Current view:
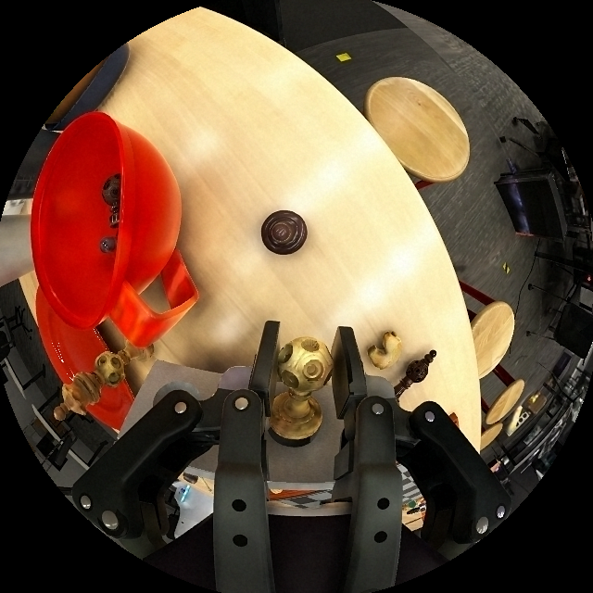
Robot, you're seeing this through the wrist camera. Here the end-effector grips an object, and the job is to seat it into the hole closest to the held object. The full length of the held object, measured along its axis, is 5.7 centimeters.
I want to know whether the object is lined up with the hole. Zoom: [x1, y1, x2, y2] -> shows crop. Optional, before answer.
[190, 290, 370, 470]
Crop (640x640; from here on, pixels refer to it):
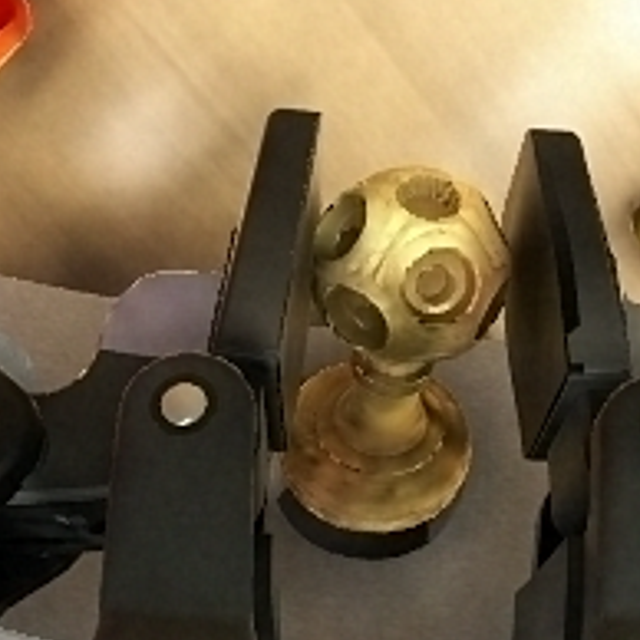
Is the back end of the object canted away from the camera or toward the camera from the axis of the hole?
away
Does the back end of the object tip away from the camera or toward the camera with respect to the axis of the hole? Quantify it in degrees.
away, 7 degrees
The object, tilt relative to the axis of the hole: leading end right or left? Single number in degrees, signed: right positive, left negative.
3
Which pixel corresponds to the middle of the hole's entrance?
[368, 469]
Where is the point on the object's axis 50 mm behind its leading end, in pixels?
[418, 241]
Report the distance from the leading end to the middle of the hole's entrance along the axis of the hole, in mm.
4.7 mm
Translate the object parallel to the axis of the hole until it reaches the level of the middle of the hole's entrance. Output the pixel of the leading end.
[368, 467]
